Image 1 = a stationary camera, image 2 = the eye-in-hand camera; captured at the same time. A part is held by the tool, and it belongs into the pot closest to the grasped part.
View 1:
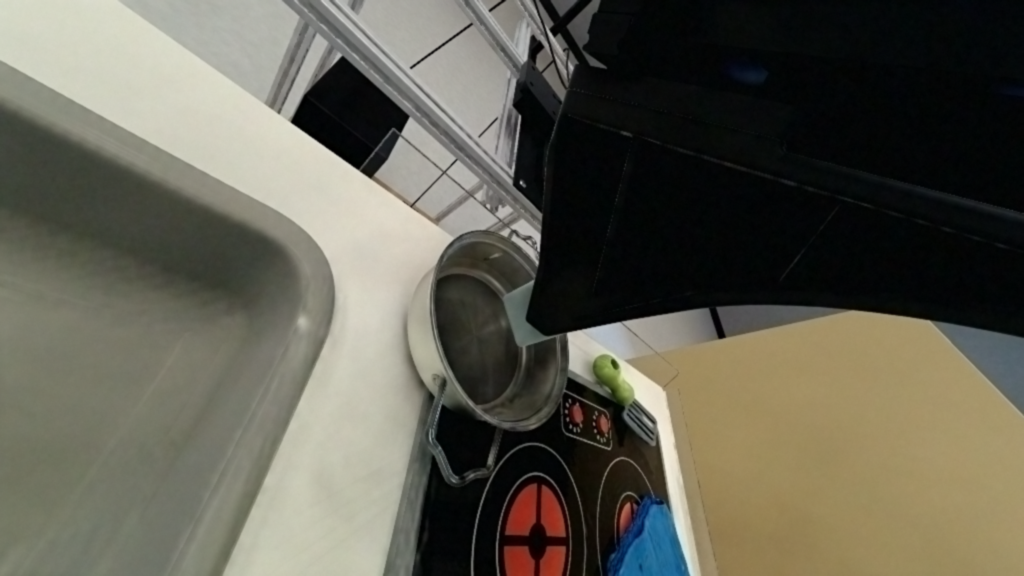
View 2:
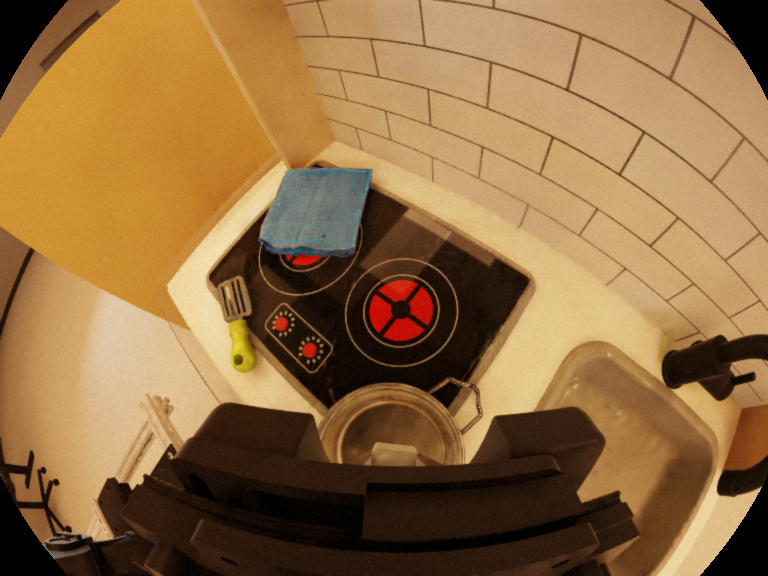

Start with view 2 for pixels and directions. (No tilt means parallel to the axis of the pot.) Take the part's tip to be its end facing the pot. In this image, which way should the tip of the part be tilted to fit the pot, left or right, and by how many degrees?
Right, 7 degrees
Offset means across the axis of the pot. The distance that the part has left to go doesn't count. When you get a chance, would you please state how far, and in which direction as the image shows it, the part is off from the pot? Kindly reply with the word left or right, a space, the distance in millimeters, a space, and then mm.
right 6.6 mm
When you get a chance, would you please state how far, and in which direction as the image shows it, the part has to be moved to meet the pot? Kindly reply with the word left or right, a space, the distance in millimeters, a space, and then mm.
left 6.6 mm
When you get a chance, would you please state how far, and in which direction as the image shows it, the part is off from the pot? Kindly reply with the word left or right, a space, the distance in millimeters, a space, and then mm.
right 6.6 mm
